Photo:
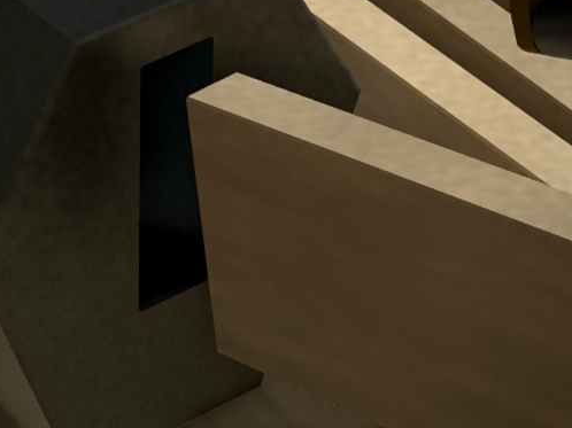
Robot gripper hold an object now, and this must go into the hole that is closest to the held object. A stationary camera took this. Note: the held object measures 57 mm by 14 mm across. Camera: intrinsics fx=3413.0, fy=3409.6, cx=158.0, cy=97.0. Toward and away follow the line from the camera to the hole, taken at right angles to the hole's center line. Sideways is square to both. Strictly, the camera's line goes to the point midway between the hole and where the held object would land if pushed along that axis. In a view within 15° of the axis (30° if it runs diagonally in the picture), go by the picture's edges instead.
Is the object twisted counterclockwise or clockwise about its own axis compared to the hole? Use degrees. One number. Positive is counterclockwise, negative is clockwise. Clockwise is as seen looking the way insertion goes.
-1

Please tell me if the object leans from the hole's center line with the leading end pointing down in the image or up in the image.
down

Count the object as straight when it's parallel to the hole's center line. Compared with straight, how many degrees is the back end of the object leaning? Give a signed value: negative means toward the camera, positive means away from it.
-6°

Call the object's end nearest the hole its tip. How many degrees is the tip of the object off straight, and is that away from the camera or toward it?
6°, away from the camera

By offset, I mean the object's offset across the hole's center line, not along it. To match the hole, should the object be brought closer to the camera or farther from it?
Closer

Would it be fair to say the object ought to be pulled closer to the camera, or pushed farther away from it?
pulled

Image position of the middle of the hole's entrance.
(175, 177)

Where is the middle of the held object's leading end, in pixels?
(226, 213)

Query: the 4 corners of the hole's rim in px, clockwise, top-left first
(140, 67), (213, 35), (208, 279), (138, 313)

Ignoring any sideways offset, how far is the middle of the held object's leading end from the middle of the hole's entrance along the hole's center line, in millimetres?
14 mm

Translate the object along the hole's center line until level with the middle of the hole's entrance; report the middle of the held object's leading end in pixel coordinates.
(181, 178)

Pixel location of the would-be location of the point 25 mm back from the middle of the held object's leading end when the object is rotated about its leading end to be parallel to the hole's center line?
(307, 276)
